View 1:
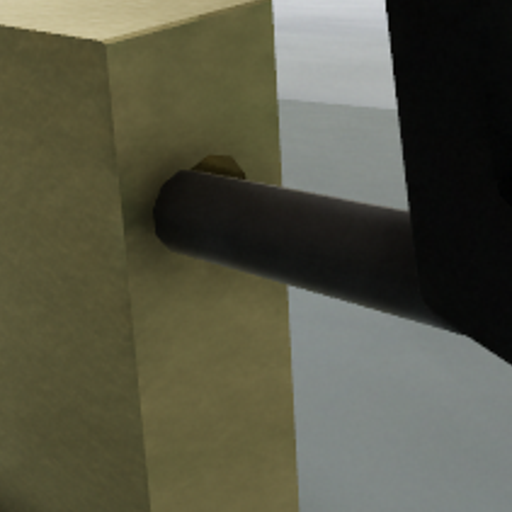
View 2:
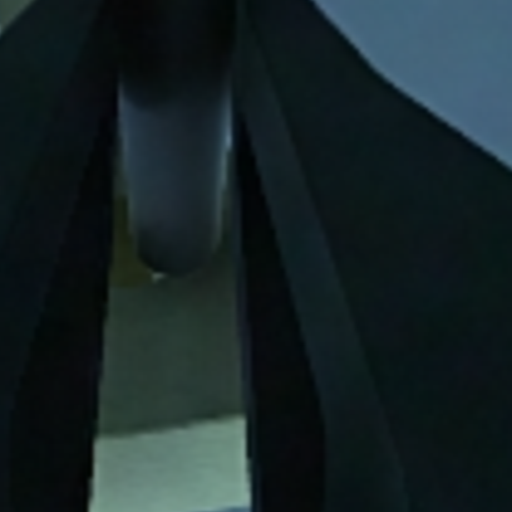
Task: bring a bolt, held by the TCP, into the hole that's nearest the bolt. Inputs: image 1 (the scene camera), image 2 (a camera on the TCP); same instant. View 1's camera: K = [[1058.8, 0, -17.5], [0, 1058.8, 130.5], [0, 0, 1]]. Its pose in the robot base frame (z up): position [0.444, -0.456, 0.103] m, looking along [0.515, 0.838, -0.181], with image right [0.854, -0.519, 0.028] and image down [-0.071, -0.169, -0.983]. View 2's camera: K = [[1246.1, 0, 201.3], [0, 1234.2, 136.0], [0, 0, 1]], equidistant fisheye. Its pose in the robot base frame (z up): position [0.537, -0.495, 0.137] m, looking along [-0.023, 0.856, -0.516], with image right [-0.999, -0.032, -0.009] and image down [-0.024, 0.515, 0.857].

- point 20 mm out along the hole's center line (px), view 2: (121, 163)
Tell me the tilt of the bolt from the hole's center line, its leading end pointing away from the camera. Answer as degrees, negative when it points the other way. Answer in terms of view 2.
4
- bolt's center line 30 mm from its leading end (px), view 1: (379, 256)
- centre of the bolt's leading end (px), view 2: (174, 235)
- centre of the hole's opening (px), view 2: (125, 242)
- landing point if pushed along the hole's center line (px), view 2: (174, 240)
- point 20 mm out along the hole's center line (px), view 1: (330, 238)
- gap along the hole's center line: 1.4 mm
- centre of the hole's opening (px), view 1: (212, 201)
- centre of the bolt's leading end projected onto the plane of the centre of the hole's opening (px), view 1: (177, 208)
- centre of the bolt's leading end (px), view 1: (184, 211)
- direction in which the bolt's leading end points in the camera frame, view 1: [-0.53, -0.10, 0.84]
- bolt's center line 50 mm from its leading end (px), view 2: (174, 22)
